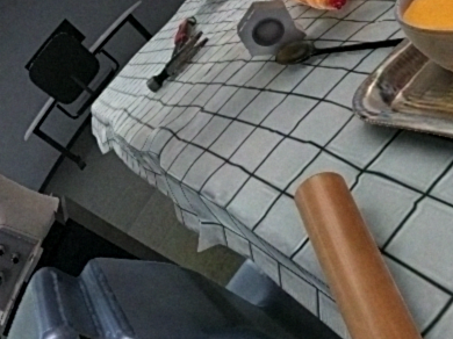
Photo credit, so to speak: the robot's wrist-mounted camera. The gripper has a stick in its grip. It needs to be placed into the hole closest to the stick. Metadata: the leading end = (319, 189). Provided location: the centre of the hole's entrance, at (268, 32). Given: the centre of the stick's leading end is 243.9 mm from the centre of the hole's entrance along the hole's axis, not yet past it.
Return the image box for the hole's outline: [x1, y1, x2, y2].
[251, 17, 284, 46]
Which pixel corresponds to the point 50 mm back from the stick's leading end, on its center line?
(354, 269)
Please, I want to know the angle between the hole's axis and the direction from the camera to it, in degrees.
18°
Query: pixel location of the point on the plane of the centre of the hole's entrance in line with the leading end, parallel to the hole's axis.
(272, 40)
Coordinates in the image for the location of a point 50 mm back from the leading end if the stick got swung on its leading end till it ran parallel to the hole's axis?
(343, 261)
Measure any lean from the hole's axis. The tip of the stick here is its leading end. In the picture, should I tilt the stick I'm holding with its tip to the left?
No
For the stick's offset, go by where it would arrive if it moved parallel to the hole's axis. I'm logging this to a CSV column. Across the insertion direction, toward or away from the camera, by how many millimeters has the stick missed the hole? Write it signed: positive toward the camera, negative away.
-10.0
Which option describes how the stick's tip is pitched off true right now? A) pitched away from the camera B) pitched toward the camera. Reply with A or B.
B
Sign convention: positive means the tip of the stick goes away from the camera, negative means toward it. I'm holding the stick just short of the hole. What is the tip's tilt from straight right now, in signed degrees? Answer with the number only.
-12
